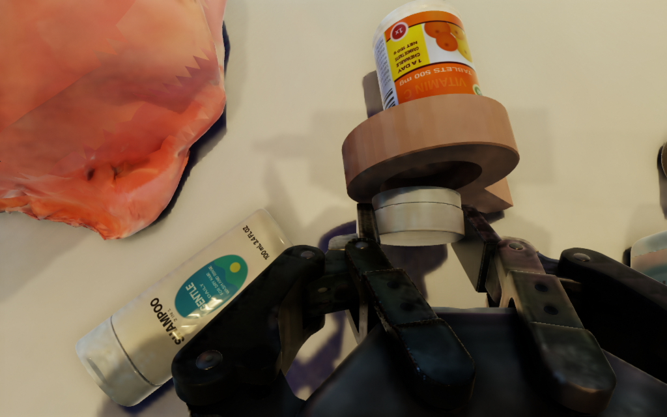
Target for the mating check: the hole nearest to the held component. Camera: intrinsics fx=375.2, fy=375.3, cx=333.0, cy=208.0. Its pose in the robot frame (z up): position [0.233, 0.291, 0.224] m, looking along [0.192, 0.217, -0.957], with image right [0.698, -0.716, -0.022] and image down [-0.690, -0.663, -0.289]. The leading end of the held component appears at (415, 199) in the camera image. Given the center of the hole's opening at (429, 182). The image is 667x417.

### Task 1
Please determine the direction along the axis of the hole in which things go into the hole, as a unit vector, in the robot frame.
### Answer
[0.63, 0.77, 0.00]
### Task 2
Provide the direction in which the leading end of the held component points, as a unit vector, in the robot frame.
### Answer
[0.73, 0.69, 0.04]
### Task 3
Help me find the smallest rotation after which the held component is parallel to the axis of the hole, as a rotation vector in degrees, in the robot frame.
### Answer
[-2, 2, 7]
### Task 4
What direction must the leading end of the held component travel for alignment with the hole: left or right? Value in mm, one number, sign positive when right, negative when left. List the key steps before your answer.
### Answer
Leading end at (415, 199), hole at (429, 182)
Gap along the axis ≈ 5.3 mm
Pushed straight in, it lands at (413, 188)
Its miss has a component of 17.4 px left
Scale that way ≈ 2.35 px/mm
Offset = 17.4 / 2.35 = 7.4 mm
Answer: 7.4
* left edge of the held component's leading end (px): (372, 201)
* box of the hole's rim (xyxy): [380, 160, 481, 198]
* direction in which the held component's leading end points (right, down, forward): [0.01, -0.97, 0.25]
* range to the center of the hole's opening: 16.7 cm
